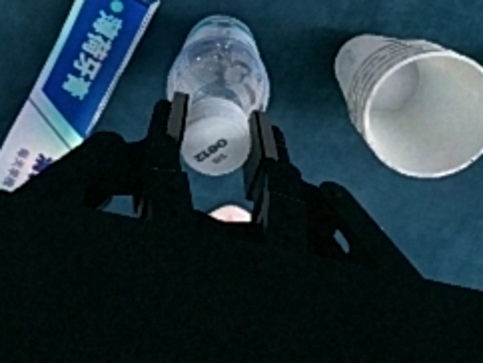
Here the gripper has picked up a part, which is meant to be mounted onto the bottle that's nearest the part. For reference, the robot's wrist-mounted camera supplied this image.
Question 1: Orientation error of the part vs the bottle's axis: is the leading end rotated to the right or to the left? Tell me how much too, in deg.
2° left
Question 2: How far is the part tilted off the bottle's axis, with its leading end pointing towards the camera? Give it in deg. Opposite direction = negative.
11
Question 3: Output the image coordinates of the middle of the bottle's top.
[215, 118]
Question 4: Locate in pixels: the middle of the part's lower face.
[214, 126]
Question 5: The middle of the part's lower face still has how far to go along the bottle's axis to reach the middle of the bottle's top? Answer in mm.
Can't tell exactly from this far: about 0 to 21 mm. A closer look would help.
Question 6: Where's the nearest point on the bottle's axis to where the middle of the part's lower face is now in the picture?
[215, 125]
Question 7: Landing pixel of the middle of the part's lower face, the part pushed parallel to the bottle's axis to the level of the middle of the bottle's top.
[215, 119]
